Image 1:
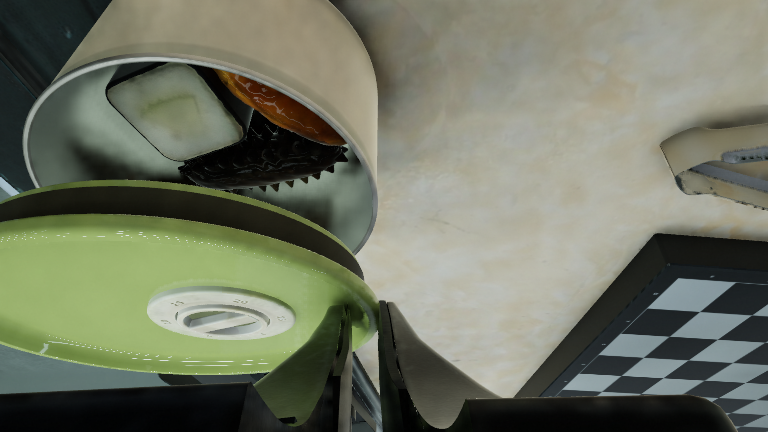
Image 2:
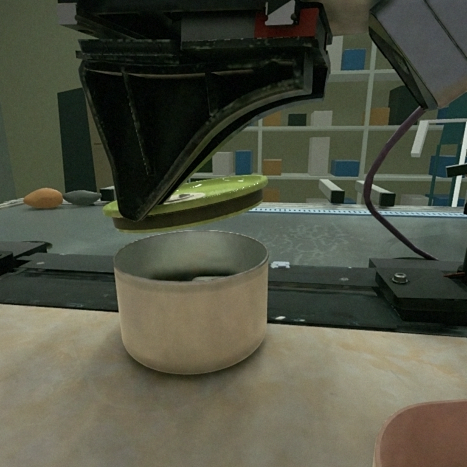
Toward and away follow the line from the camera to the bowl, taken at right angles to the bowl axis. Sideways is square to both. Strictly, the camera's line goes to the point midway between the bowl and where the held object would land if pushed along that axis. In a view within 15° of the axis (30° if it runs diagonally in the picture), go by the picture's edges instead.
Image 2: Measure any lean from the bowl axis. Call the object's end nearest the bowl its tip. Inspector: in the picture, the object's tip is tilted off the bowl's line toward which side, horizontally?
Right
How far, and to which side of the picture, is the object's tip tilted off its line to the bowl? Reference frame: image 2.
10° to the right
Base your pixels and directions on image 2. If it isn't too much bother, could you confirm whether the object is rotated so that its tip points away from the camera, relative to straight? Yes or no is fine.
No
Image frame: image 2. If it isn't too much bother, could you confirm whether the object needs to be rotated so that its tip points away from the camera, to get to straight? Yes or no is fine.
Yes
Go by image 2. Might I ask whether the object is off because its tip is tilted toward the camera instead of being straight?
Yes
